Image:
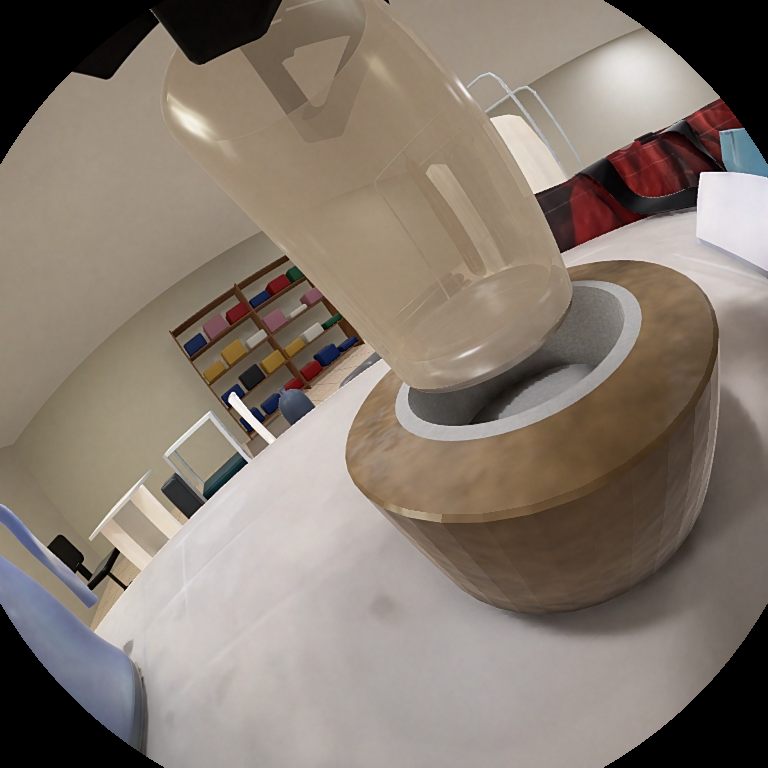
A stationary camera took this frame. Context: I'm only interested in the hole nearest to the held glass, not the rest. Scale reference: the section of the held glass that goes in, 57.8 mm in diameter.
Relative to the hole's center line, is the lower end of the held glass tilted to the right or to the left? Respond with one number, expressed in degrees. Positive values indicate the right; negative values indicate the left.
2.3
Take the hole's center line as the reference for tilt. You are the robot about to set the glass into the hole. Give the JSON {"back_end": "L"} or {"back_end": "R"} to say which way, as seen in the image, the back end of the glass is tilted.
{"back_end": "L"}
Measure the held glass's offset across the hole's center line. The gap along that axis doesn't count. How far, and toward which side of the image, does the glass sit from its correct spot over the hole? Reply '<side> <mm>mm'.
left 4.0mm
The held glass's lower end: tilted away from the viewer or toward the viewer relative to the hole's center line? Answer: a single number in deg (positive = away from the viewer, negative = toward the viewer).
2.7
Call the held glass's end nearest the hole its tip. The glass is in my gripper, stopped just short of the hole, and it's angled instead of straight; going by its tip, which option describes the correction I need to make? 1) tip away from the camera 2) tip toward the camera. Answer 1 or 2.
2
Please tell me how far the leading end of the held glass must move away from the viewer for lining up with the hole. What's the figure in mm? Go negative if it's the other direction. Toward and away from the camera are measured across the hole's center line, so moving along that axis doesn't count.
-10.2
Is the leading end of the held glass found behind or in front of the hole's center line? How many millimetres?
behind, 10.2 mm
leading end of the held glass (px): [486, 331]
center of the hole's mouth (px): [508, 341]
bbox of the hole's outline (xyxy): [408, 286, 624, 425]
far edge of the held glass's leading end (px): [474, 306]
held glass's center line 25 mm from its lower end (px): [437, 253]
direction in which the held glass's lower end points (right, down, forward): [0.59, 0.74, 0.33]
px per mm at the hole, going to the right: 4.0
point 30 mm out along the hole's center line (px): [447, 231]
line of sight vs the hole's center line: 67.2°
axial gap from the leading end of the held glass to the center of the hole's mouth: 1.5 mm
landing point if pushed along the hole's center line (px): [489, 335]
